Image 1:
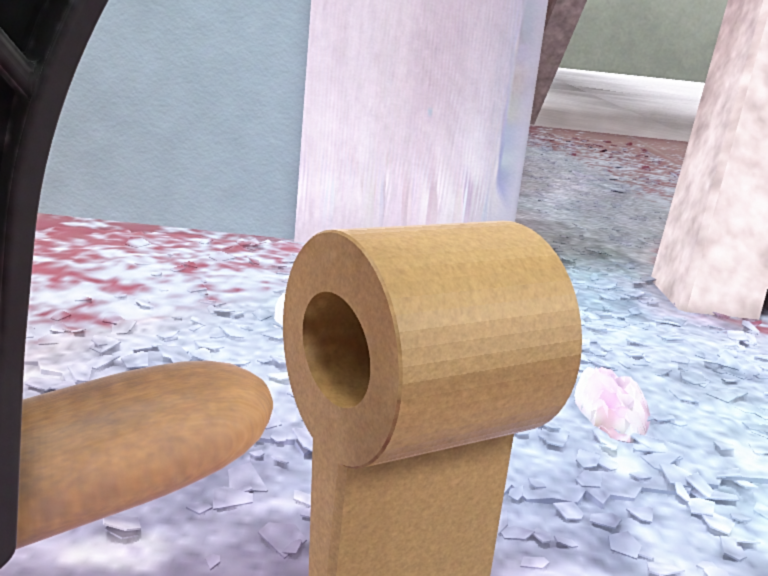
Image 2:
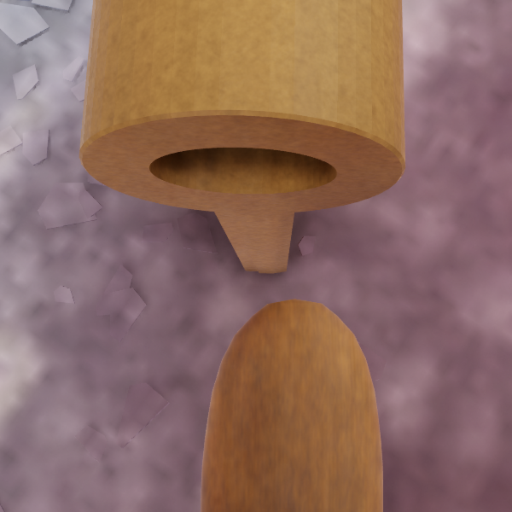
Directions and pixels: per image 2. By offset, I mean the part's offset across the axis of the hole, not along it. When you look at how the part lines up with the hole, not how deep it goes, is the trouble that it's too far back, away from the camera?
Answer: Yes
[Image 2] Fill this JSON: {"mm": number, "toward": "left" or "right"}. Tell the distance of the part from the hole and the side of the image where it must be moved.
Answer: {"mm": 9.1, "toward": "left"}
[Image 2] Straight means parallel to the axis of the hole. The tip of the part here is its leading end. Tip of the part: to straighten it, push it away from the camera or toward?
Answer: Away
